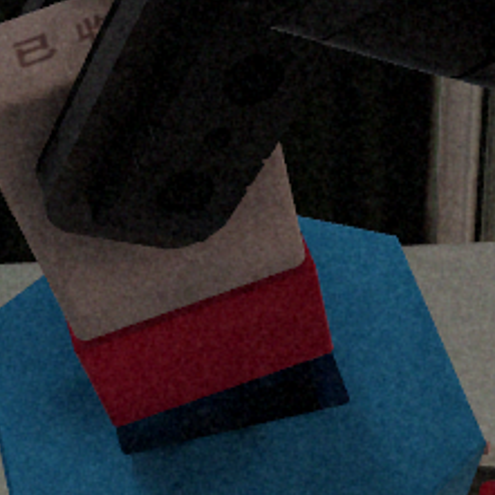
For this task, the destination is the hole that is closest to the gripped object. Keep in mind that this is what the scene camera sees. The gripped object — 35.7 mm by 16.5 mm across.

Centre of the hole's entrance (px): [223, 382]
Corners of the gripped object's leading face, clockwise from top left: [91, 348], [302, 273], [335, 352], [114, 429]
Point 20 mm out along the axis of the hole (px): [224, 309]
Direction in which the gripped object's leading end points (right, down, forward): [0.21, 0.52, 0.83]
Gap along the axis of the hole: 6.9 mm
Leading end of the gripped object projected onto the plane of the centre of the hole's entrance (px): [210, 373]
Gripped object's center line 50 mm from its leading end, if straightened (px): [210, 123]
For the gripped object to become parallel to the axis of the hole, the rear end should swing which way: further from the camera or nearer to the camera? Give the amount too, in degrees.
Nearer, 1.4°
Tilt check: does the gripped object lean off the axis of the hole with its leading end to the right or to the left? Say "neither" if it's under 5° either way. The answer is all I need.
Right
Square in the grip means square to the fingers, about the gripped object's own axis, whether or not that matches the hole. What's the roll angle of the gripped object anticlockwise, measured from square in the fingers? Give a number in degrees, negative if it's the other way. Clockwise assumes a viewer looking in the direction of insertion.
0.5
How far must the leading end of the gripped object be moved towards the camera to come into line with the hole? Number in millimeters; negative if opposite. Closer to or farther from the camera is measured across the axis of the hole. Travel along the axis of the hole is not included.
1.6
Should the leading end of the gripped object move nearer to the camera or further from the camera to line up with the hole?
Nearer
